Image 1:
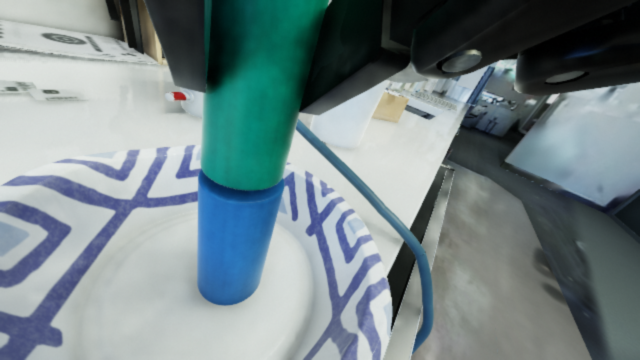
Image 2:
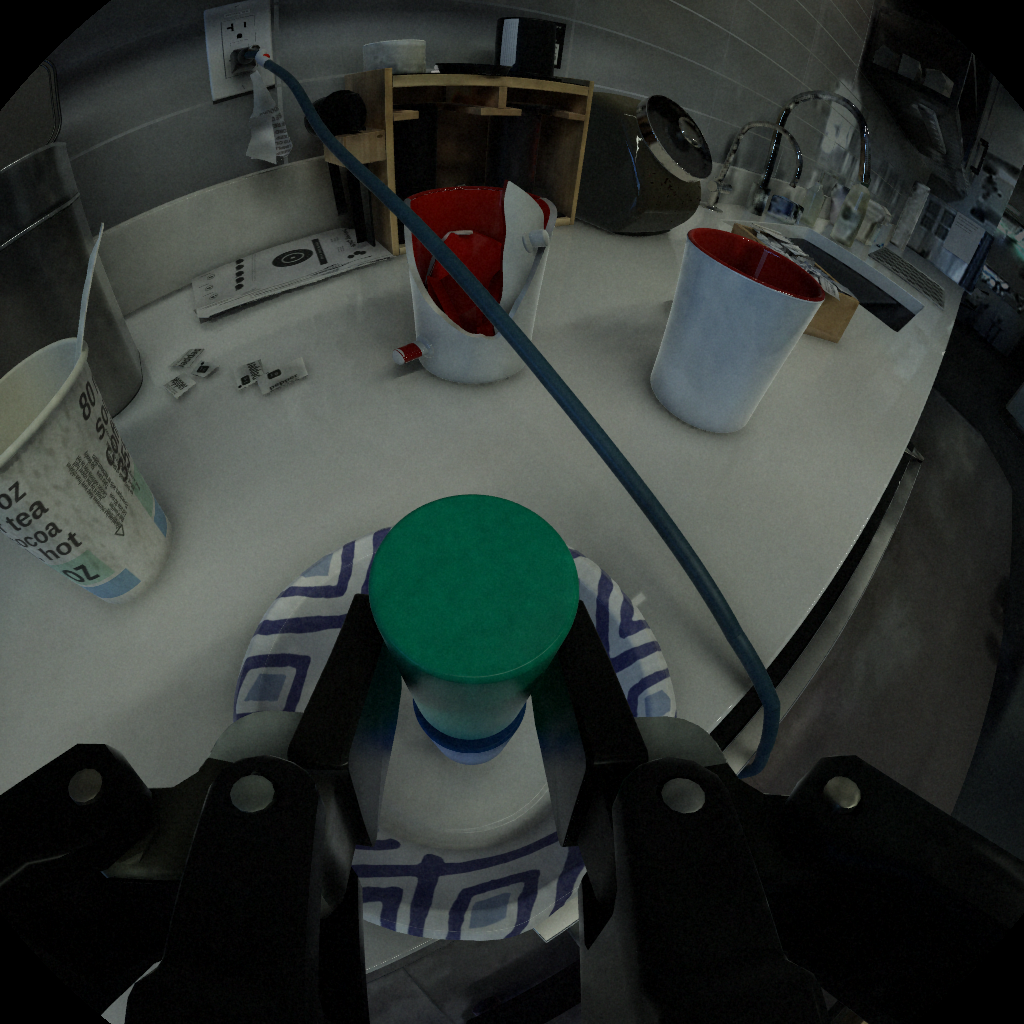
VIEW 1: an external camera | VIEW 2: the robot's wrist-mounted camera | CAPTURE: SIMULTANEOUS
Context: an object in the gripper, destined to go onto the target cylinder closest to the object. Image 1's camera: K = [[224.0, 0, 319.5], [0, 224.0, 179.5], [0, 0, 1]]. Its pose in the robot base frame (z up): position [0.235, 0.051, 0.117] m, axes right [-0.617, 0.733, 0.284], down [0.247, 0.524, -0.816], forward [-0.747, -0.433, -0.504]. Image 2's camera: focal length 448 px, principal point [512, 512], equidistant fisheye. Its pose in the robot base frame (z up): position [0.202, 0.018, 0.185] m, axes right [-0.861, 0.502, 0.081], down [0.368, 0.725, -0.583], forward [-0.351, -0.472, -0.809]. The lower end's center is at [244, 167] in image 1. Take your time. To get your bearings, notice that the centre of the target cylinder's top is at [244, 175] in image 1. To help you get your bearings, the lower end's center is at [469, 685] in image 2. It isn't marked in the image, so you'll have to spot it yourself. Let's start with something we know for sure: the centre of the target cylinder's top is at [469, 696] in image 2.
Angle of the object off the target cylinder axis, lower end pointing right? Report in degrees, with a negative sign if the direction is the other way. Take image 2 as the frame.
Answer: -1

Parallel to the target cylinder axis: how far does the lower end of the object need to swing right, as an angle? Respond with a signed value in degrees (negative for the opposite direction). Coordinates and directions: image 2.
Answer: 1

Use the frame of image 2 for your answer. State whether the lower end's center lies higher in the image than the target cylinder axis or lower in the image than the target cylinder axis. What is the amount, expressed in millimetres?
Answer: Higher, 3 mm

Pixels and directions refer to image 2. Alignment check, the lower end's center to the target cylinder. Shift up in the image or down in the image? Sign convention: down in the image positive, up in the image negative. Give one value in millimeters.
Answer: 3
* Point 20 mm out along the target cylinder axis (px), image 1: [252, 122]
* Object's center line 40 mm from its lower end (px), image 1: [263, 44]
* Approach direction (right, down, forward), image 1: [-0.28, 0.82, 0.50]
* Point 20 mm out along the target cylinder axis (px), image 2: [469, 677]
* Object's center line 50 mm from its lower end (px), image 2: [472, 608]
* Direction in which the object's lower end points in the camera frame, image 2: [-0.10, 0.58, 0.81]
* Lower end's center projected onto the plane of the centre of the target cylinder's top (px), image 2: [469, 687]
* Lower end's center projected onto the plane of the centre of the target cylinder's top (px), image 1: [243, 171]

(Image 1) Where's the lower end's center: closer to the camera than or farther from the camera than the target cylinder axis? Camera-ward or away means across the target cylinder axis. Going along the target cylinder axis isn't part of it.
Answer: Farther

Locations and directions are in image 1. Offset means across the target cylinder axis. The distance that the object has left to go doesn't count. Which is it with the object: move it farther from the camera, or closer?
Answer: Move it closer to the camera, 3 mm.
